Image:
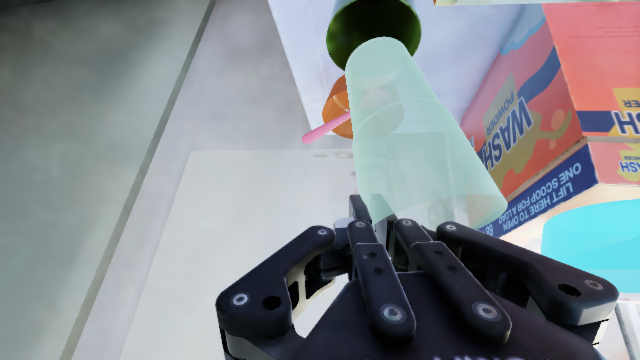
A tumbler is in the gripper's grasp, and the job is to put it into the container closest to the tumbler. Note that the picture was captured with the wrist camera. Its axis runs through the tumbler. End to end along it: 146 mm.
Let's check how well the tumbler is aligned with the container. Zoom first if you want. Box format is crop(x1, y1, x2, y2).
crop(190, 0, 550, 360)
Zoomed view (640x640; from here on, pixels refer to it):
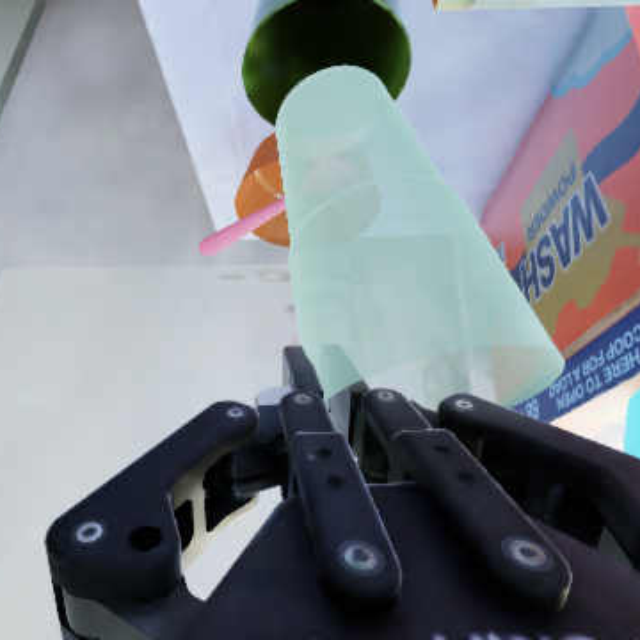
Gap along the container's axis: 14 mm
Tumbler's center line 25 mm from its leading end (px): (342, 152)
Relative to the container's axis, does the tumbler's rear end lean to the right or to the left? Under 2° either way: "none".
Right
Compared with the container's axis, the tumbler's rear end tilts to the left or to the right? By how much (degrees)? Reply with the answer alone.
Right, 13°
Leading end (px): (329, 116)
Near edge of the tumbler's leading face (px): (330, 65)
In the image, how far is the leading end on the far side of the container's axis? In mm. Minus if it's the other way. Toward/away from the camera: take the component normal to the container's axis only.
+12
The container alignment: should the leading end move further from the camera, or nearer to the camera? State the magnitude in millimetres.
Nearer, 12 mm
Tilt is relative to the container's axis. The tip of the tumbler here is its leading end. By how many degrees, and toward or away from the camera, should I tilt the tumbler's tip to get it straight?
4 degrees, toward the camera.
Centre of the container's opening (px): (323, 74)
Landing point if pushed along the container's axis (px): (330, 96)
